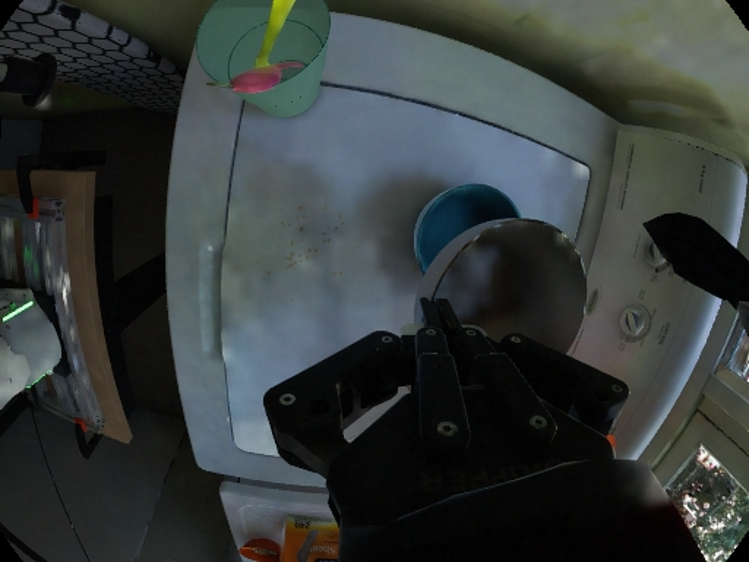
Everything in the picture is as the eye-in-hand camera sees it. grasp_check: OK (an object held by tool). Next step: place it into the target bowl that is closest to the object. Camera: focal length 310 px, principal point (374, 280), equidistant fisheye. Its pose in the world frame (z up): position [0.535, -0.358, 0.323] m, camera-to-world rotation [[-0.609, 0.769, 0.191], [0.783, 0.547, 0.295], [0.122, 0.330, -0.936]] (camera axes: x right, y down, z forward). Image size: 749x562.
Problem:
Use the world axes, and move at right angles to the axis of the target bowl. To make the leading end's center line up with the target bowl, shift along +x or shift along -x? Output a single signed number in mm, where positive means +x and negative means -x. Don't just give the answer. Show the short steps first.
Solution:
Move right ≈ 28.5 mm, along [-0.61, 0.79, 0.00]
Move down in the image ≈ -17.9 mm, along [0.79, 0.61, 0.00]
x: 28.5 × -0.61 + -17.9 × 0.79 = -31.5 mm
Answer: -31.5

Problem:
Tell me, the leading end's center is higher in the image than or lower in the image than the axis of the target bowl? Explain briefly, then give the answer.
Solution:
Leading end at (476, 288), target bowl at (475, 244)
Gap along the axis ≈ 68.0 mm
Pushed straight in, it lands at (446, 263)
Its miss has a component of 18.2 px down in the image
Scale that way ≈ 1.01 px/mm
Offset = 18.2 / 1.01 = 18.0 mm
Answer: lower

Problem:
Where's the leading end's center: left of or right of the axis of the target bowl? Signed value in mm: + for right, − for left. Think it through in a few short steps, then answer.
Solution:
Leading end at (476, 288), target bowl at (475, 244)
Gap along the axis ≈ 68.0 mm
Pushed straight in, it lands at (446, 263)
Its miss has a component of 27.1 px left
Scale that way ≈ 0.95 px/mm
Offset = 27.1 / 0.95 = 28.5 mm
Answer: -28.5

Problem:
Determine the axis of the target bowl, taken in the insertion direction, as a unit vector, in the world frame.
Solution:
[0.00, 0.00, -1.00]

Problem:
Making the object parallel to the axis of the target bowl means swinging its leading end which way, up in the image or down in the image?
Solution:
up

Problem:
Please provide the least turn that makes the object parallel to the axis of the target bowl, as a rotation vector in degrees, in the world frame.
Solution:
[-2, 3, 0]

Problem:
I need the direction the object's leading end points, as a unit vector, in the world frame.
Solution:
[0.05, 0.04, -1.00]

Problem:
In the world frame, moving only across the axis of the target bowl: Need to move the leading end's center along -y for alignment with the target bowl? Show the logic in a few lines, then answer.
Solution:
Move right ≈ 28.5 mm, along [-0.61, 0.79, 0.00]
Move down in the image ≈ -17.9 mm, along [0.79, 0.61, 0.00]
y: 28.5 × 0.79 + -17.9 × 0.61 = 11.6 mm
Answer: no

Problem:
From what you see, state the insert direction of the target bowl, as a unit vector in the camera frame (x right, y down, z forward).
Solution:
[-0.12, -0.33, 0.94]

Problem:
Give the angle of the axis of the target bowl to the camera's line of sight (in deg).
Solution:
28°

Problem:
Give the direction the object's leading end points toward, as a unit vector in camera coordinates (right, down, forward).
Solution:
[-0.12, -0.27, 0.96]

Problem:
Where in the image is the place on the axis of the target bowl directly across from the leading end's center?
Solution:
(511, 265)

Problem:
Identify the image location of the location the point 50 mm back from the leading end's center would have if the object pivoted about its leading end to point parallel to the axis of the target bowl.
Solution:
(508, 317)
